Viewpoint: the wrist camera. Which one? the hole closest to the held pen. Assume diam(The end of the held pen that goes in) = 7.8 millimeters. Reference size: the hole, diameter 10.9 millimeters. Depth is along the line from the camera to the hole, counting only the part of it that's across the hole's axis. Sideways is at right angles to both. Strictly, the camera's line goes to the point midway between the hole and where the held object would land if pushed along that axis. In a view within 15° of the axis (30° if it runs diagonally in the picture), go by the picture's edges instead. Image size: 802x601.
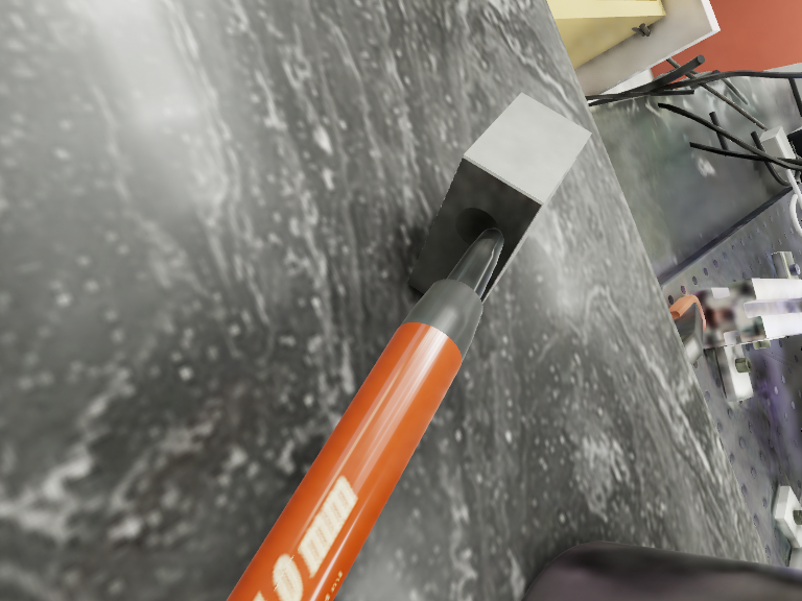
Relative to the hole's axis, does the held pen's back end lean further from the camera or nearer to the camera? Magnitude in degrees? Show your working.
If it were straight, the held pen would be seen about 41° from end-on
It's seen about 43° from end-on
Its back end leans 43 - 41 = 2° further from the camera, so its leading end points nearer to the camera
Final answer: 2° further

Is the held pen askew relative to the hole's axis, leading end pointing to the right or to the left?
Left

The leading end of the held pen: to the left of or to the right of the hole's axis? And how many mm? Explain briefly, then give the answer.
Leading end at (496, 231), hole at (477, 228)
Gap along the axis ≈ 0.1 mm
Pushed straight in, it lands at (496, 231)
Its miss has a component of 17.3 px to the right
Scale that way ≈ 4.51 px/mm
Offset = 17.3 / 4.51 = 3.8 mm
Final answer: 3.8 mm right

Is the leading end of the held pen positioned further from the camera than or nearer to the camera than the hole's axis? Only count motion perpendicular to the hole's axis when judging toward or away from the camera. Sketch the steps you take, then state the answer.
Leading end at (496, 231), hole at (477, 228)
Gap along the axis ≈ 0.1 mm
Pushed straight in, it lands at (496, 231)
Its miss has a component of 9.8 px nearer to the camera
Scale that way ≈ 3.41 px/mm
Offset = 9.8 / 3.41 = 2.9 mm
Final answer: Nearer
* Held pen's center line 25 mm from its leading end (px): (452, 307)
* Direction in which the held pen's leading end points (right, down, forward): [0.44, -0.66, 0.61]
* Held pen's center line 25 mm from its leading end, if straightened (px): (445, 300)
